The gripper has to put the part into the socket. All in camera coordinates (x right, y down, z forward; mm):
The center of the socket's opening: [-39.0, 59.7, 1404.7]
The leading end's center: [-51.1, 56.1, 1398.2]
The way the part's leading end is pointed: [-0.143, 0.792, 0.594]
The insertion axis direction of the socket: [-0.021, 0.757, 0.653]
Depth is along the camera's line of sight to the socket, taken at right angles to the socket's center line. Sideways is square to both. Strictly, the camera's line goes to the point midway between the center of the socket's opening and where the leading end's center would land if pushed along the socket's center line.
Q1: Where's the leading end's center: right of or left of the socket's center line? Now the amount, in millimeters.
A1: Left, 12.4 mm
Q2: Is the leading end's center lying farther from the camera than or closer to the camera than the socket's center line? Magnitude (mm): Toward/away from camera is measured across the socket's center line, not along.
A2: Closer, 2.3 mm
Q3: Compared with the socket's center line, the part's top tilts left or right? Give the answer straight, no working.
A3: Right
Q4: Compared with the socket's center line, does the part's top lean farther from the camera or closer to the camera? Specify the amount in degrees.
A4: Farther, 4°
